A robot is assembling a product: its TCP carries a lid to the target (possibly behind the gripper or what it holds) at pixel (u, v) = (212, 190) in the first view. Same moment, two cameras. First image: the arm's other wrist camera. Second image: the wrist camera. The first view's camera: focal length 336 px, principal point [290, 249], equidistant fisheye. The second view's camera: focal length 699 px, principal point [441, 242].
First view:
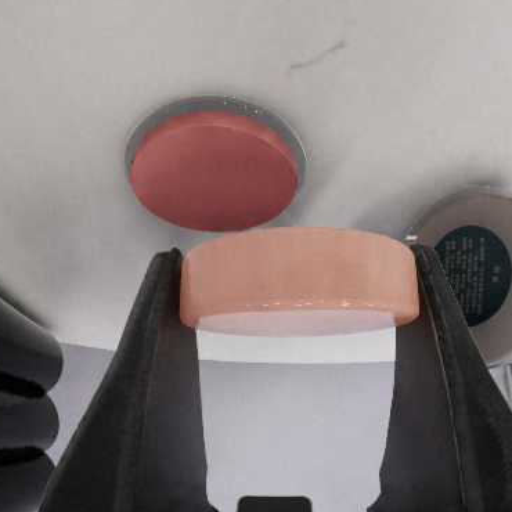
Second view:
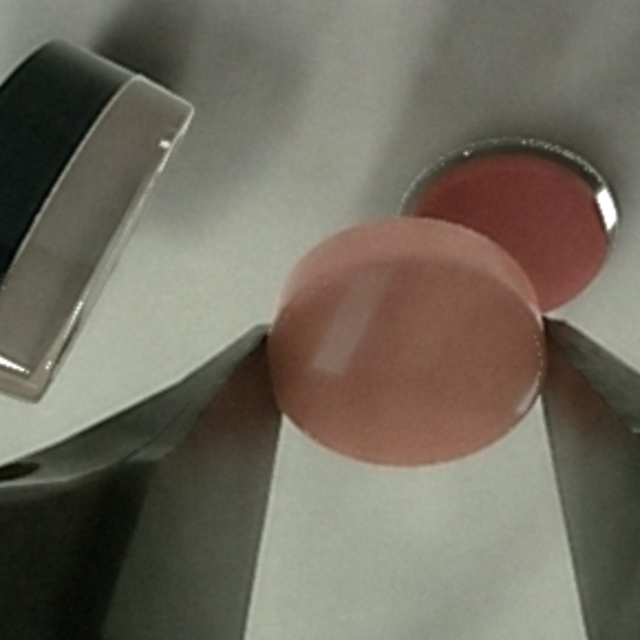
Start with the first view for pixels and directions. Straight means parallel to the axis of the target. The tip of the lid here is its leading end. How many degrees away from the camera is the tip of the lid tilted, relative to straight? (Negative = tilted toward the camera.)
-8°
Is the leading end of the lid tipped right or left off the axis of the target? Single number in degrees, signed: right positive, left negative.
1
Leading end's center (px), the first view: [298, 271]
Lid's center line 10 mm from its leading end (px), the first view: [299, 312]
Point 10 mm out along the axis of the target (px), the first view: [209, 219]
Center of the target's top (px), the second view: [507, 253]
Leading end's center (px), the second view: [408, 330]
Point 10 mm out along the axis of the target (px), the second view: [510, 281]
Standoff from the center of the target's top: 26 mm
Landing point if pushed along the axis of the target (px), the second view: [412, 250]
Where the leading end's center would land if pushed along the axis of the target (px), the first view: [292, 187]
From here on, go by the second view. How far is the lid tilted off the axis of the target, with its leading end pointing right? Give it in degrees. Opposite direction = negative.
-3
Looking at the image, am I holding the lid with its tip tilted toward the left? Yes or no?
Yes
